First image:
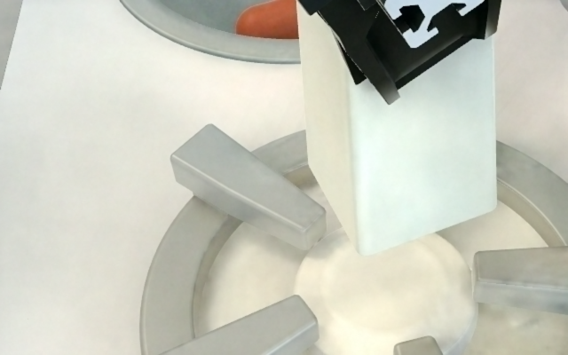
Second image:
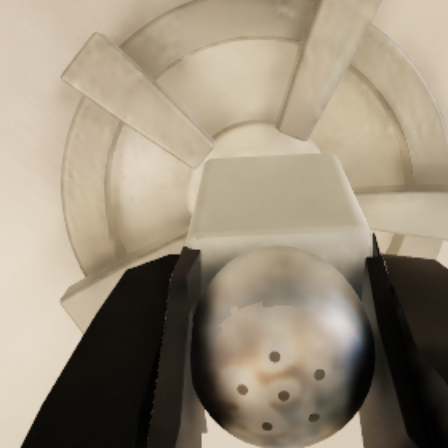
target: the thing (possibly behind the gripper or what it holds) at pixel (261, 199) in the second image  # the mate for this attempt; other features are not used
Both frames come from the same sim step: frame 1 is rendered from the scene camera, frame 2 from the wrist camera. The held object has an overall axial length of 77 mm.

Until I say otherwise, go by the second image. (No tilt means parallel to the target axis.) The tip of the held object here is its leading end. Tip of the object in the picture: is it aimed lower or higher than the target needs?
higher
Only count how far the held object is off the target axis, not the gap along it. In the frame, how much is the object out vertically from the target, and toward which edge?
3 mm, toward the top edge
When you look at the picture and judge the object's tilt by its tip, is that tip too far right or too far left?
The tip is too far right.
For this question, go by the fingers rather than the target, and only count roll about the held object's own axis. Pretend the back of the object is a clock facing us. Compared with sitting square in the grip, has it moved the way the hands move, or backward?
It has moved backward, 2°.
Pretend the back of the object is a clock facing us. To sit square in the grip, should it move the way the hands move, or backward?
It should move the way the hands move, 2°.
